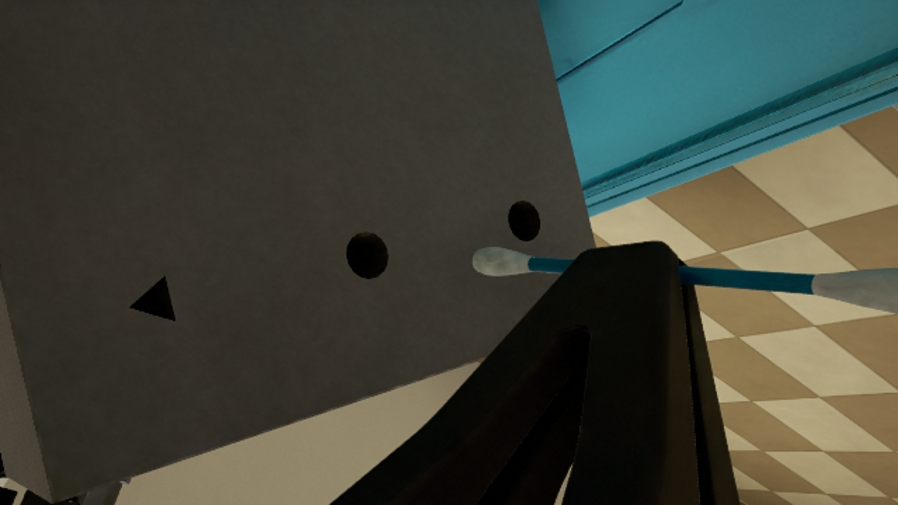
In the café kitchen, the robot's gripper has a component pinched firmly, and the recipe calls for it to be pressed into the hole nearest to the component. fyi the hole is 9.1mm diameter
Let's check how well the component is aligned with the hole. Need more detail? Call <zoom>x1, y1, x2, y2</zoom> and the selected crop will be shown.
<zoom>320, 60, 700, 440</zoom>
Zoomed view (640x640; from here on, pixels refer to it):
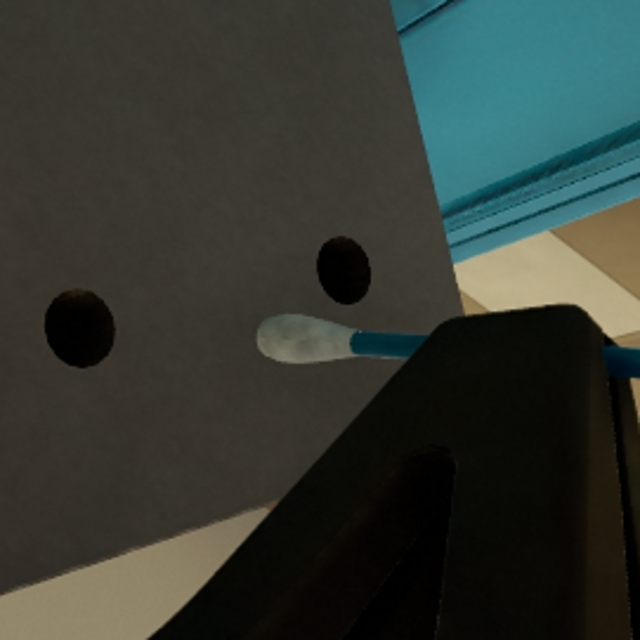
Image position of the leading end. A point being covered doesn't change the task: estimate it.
(263, 336)
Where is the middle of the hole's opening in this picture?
(80, 328)
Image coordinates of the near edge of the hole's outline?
(45, 336)
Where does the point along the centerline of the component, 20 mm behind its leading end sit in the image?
(400, 346)
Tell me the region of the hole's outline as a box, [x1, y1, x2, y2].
[44, 288, 115, 367]
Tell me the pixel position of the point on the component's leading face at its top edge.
(260, 316)
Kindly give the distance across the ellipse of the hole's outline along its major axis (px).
81
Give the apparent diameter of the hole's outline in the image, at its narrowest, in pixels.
69
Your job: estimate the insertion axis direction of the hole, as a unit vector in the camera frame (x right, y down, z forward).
[-0.56, 0.14, 0.81]
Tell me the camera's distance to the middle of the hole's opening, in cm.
16.2 cm
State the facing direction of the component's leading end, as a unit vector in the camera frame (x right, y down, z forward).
[-0.58, -0.04, 0.81]
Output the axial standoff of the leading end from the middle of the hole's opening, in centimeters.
2.68
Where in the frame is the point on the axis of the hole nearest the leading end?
(211, 290)
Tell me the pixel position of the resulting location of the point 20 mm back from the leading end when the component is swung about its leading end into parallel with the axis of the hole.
(396, 306)
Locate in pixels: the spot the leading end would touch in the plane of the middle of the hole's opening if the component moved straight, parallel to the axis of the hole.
(127, 366)
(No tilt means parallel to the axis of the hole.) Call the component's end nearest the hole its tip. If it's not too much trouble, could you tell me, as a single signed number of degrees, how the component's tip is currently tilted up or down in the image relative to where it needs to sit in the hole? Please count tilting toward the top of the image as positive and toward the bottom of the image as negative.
+10°
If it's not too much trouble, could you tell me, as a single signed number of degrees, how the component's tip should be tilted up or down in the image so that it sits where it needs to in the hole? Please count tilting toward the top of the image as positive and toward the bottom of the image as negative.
-10°
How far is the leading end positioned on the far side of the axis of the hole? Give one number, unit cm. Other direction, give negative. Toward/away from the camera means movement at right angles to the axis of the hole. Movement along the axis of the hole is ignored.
0.49
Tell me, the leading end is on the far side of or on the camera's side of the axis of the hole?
Far side
